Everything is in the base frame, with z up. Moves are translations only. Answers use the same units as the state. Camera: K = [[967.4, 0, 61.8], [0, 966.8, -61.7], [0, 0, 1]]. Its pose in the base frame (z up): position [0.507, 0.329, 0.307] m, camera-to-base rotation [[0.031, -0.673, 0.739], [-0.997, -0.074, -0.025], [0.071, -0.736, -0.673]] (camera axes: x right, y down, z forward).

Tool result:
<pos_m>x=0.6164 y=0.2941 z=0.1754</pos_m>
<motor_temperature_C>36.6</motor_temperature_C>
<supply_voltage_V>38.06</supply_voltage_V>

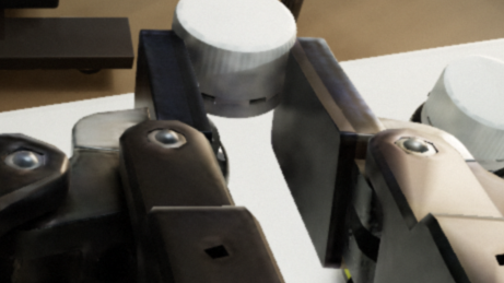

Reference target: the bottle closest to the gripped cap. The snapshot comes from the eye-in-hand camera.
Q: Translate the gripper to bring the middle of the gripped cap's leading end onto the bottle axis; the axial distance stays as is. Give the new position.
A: x=0.6263 y=0.2965 z=0.1754
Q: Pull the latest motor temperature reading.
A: 36.6 C
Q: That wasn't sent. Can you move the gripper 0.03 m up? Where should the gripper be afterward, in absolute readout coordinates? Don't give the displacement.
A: x=0.6164 y=0.2941 z=0.2054
